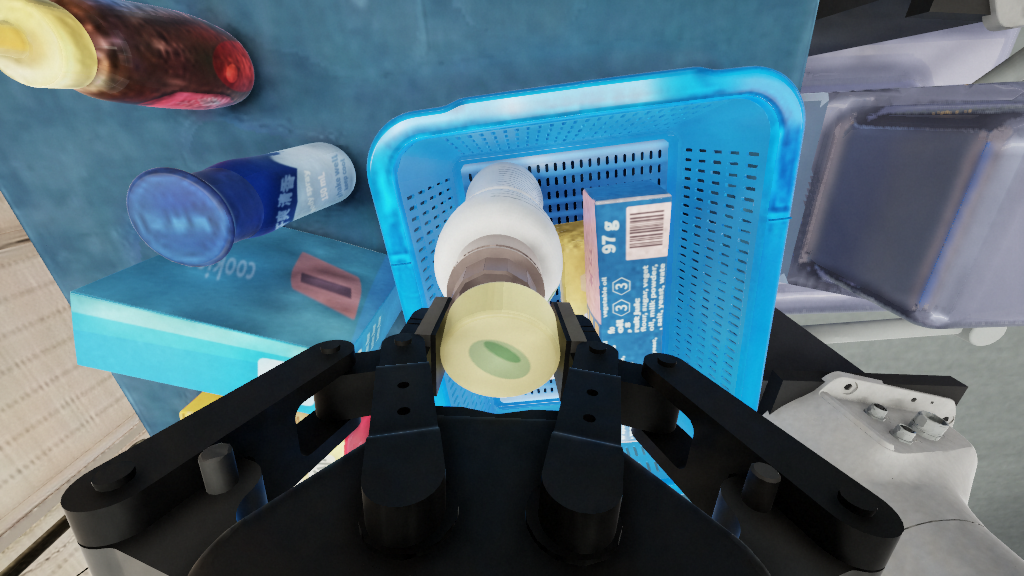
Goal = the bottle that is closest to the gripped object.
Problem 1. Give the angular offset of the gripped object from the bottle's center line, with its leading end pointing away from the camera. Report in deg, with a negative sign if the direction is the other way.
-11

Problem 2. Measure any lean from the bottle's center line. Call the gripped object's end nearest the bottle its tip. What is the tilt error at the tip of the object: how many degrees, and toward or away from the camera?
11° toward the camera

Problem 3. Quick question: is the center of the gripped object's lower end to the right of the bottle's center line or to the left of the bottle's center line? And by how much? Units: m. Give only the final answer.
0.0031 m right

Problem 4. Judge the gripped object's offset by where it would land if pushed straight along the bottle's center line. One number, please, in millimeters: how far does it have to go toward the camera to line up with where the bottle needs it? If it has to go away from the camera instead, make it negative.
+1.0 mm

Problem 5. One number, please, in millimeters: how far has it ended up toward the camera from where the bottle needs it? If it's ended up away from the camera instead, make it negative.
-1.0 mm
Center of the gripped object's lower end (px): (501, 324)
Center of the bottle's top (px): (494, 310)
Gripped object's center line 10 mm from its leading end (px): (500, 343)
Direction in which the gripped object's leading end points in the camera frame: [0.01, -0.58, 0.82]
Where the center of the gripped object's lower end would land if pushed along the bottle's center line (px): (502, 313)
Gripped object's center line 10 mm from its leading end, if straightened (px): (500, 339)
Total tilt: 11 degrees
